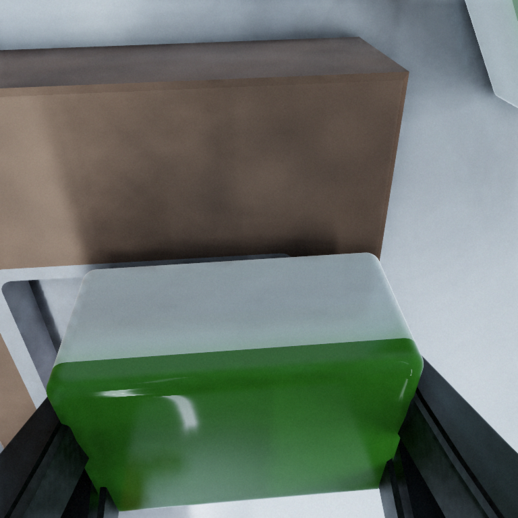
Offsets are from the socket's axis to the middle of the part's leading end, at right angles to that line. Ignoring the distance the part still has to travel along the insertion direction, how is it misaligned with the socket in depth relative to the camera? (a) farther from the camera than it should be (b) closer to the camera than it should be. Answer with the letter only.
b
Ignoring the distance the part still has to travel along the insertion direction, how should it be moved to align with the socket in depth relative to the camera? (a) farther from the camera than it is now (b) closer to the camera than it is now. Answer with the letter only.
a
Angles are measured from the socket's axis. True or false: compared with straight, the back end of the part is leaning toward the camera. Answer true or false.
false
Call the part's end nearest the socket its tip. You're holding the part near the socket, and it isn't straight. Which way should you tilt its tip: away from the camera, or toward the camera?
away
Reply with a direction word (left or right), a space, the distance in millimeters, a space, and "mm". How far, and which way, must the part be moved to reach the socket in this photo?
left 17.2 mm
